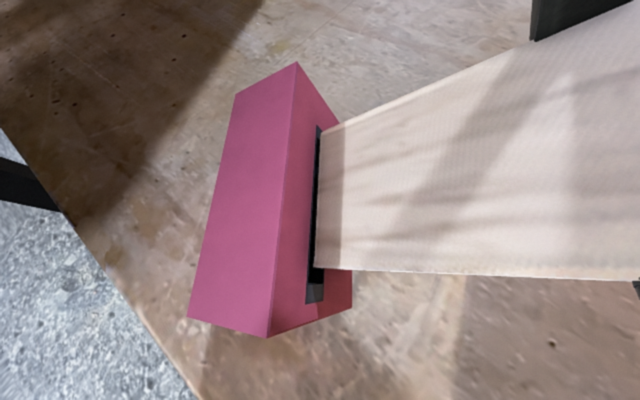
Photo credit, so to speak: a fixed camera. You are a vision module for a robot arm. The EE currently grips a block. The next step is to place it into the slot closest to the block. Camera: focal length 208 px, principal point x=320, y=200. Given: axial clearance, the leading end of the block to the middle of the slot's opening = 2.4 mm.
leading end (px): x=322, y=195
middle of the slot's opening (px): x=319, y=206
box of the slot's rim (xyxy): [307, 136, 328, 285]
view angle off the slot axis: 61.0 degrees
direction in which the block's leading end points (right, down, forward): [-0.81, 0.16, 0.57]
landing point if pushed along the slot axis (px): x=317, y=196
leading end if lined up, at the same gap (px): x=324, y=205

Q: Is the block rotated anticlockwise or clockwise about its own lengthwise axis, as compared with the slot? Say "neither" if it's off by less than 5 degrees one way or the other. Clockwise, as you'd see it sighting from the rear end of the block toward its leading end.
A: neither

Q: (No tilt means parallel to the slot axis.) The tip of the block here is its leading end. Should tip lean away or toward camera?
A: toward

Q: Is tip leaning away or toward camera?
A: away
